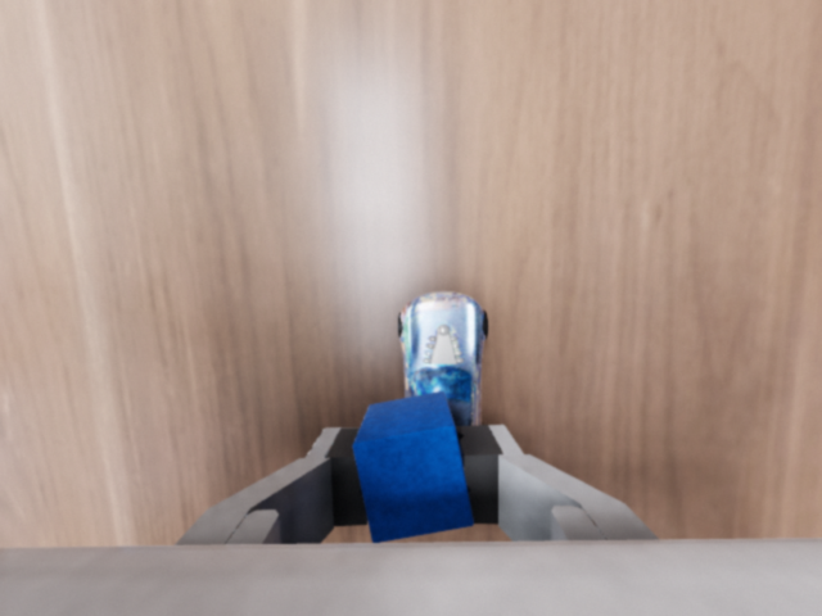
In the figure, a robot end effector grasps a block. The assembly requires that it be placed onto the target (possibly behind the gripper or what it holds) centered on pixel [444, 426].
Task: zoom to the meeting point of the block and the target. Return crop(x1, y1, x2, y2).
crop(330, 350, 500, 520)
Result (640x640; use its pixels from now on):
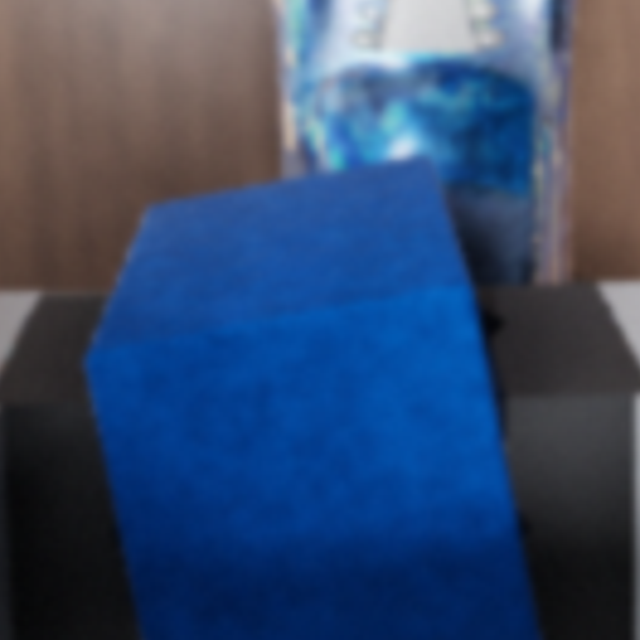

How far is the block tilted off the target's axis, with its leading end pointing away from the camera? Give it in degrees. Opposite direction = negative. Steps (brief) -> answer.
If it were straight, the block would be seen about 31° from end-on
It's seen about 27° from end-on
Its tail end leans 31 - 27 = 4° nearer to the camera, so its leading end points further from the camera
Final answer: 4

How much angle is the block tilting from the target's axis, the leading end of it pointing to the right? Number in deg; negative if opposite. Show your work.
Leading end at (315, 316)
20 mm back along its center line: (314, 464)
If it were straight, that would be at (297, 483)
The difference has a component of 17.1 px to the right
At about 14.8 px/mm, that's 17.1 / 14.8 = 1.2 mm
Its tail end leans asin(1.2 / 20) = 3° that way, so its leading end points to the left
Final answer: -3

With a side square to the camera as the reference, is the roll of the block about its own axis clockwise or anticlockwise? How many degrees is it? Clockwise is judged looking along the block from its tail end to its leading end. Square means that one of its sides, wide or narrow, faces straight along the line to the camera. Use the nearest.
Anticlockwise, 11 degrees

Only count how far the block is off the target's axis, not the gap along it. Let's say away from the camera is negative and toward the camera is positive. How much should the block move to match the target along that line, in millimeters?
-1.6 mm

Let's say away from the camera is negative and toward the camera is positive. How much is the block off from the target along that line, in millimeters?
+1.6 mm

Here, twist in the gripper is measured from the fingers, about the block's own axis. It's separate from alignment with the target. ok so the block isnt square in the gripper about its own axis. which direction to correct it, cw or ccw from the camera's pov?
cw

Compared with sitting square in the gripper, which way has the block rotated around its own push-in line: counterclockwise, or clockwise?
It has rotated counterclockwise, by 10 degrees.
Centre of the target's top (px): (431, 288)
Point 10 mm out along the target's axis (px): (437, 352)
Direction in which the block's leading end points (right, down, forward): [0.01, -0.04, 1.00]
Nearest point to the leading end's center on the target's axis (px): (436, 338)
